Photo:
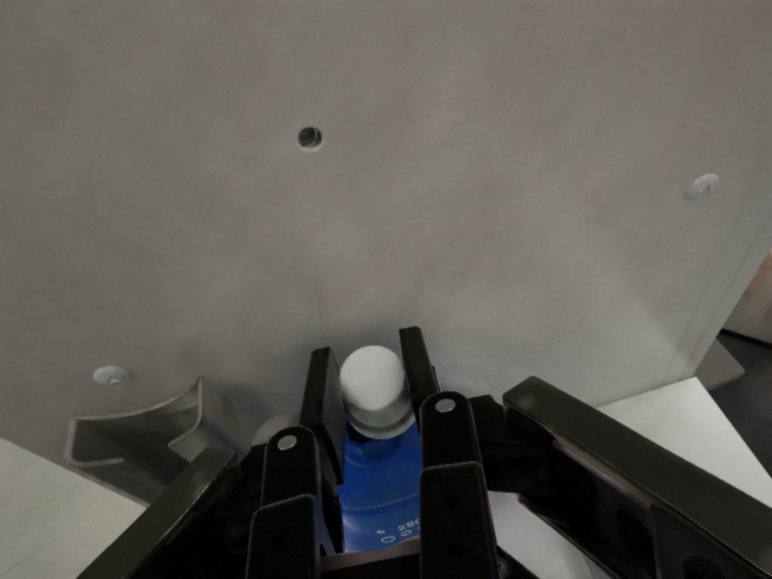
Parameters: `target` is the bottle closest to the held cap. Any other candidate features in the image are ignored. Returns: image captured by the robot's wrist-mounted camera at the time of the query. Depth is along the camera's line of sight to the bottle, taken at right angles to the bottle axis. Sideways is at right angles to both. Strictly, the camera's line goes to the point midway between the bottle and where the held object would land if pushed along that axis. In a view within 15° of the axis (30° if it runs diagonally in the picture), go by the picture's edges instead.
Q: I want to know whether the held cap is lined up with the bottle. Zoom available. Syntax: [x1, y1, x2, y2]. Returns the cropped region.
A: [300, 300, 500, 500]
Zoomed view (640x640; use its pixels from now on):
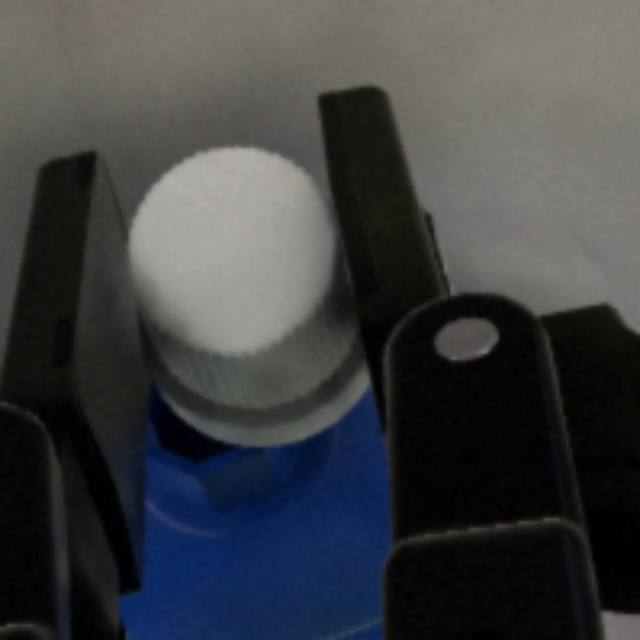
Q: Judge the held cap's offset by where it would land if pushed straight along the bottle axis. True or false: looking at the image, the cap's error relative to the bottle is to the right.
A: True
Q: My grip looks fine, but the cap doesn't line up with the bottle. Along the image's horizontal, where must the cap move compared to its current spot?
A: To the left of it.
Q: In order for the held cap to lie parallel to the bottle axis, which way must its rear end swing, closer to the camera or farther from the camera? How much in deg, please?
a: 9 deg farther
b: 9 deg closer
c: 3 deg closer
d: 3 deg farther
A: a
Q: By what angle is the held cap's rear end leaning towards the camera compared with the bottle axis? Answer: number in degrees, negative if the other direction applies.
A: +9
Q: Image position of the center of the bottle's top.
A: (206,385)
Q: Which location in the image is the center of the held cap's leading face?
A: (263,321)
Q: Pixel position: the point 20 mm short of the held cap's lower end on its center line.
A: (232,256)
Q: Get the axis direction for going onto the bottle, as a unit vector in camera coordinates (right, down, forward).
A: [0.19, 0.60, 0.78]
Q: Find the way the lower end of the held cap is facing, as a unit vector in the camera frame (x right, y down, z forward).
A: [0.13, 0.48, 0.87]
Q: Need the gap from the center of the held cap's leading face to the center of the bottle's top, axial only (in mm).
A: 11.2 mm
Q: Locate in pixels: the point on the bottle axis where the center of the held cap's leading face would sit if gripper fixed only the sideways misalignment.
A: (181,341)
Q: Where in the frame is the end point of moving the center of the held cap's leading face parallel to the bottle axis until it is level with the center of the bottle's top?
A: (283,367)
